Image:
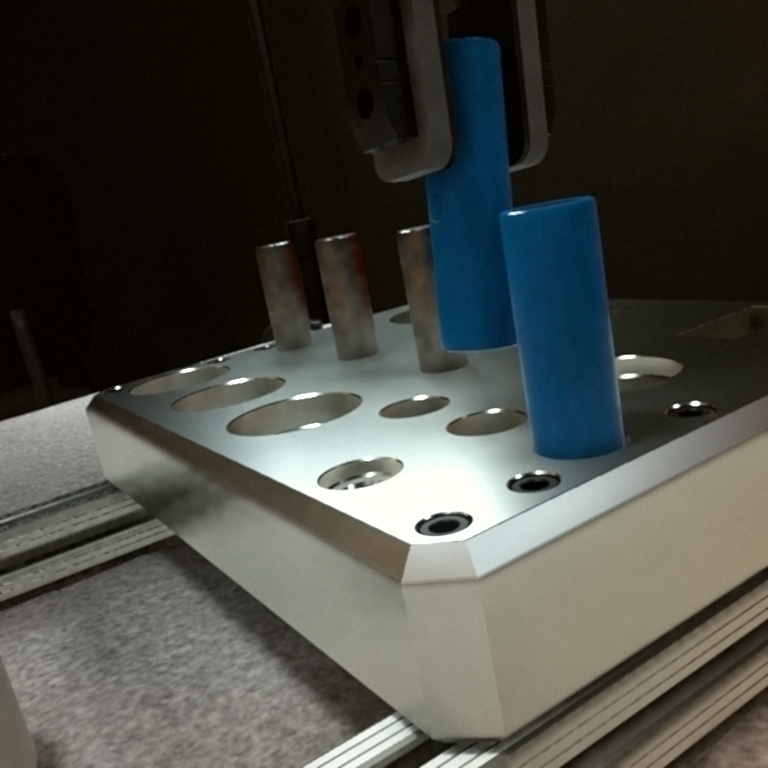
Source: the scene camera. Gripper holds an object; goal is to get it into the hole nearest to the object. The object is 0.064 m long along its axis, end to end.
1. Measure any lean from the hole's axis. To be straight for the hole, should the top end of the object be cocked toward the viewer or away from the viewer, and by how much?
Toward the viewer, 5°
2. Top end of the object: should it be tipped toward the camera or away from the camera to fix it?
toward
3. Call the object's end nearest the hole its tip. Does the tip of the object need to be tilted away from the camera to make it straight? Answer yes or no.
yes
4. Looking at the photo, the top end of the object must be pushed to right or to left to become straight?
left
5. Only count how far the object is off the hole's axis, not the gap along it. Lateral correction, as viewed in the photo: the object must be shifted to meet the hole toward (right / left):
Left
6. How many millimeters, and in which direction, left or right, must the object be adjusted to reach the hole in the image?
2 mm, left
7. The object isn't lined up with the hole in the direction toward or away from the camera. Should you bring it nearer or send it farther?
Farther
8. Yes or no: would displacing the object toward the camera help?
No
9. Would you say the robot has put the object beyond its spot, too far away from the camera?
No
